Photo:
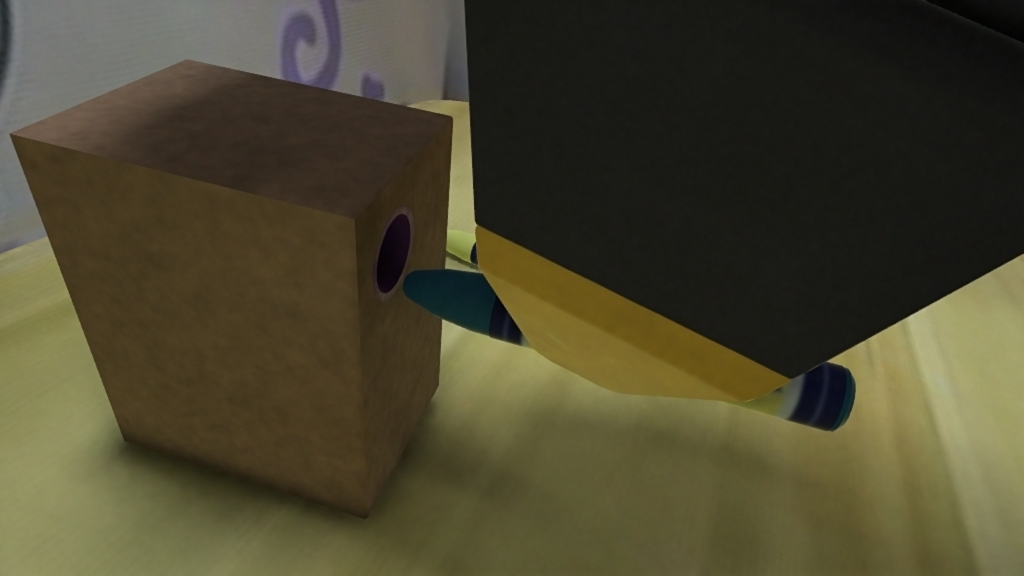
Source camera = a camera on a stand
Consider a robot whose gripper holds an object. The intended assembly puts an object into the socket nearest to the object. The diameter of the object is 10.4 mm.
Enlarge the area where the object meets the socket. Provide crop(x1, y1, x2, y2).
crop(240, 170, 490, 420)
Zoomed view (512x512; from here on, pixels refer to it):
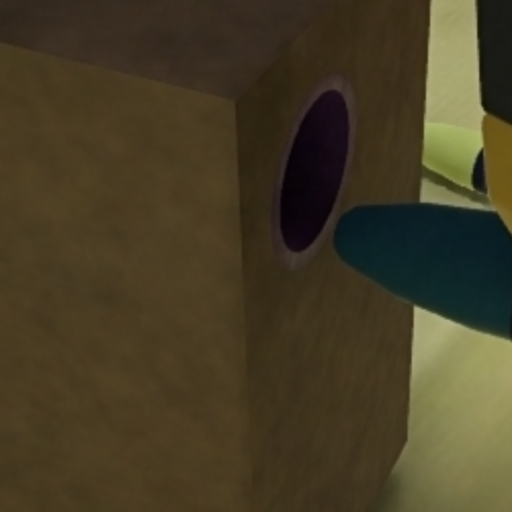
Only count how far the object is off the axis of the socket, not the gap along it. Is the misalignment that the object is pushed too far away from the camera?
Yes
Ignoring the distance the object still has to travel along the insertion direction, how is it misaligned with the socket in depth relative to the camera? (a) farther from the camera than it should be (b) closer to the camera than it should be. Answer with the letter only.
a
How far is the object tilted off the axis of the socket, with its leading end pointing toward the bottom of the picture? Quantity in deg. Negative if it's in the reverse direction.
0
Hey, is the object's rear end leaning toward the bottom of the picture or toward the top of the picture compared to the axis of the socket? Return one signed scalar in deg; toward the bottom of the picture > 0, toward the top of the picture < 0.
0
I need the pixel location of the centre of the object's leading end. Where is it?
(340, 231)
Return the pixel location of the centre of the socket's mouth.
(316, 171)
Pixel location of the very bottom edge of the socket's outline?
(295, 253)
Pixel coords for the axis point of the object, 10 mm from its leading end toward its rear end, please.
(452, 261)
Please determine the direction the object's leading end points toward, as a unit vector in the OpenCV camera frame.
[-0.95, -0.25, 0.18]
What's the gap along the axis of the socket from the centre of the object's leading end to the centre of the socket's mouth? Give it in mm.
2.7 mm
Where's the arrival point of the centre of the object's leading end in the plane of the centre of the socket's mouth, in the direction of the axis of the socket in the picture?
(311, 223)
